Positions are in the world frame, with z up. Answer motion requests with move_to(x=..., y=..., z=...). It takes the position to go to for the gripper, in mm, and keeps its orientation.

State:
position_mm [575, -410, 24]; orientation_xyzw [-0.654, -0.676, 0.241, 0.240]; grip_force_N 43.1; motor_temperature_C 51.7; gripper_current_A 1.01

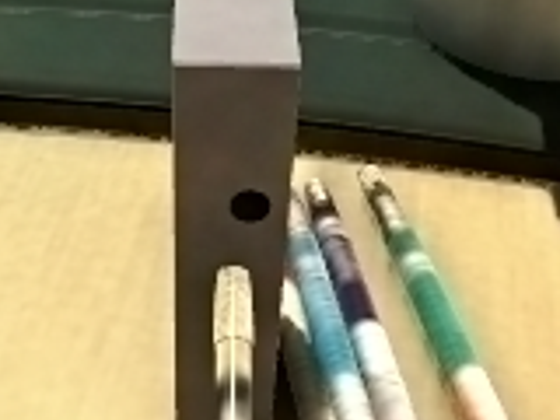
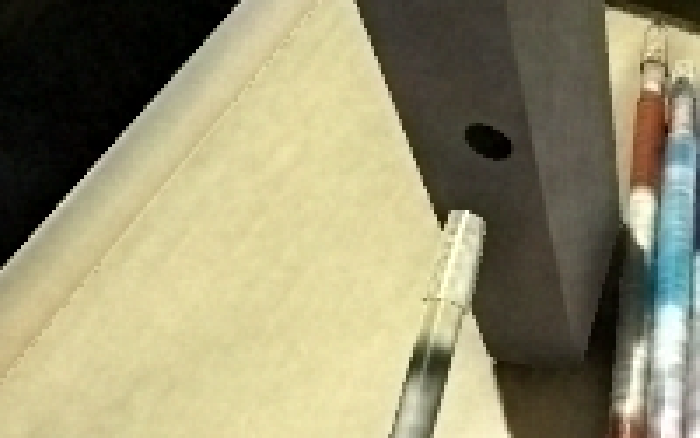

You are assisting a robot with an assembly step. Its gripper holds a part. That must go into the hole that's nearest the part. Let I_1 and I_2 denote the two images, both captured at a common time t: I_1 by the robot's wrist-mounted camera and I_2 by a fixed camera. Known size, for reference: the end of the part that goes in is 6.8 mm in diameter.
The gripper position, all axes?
[575, -410, 24]
